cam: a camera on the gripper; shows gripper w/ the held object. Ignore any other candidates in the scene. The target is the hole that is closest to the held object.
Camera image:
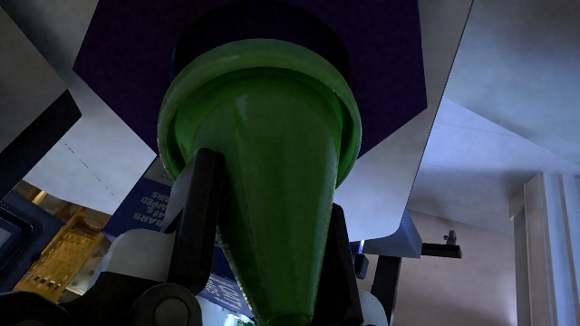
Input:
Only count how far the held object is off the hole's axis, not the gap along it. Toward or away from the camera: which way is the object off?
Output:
Toward the camera
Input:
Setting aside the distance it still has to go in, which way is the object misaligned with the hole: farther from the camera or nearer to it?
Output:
Nearer
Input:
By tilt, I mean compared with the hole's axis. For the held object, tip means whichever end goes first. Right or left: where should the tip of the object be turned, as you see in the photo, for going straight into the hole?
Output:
right
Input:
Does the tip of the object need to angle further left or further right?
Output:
Further right
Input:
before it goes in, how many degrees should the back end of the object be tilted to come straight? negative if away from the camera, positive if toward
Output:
-8°
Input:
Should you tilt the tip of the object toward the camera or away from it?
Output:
toward
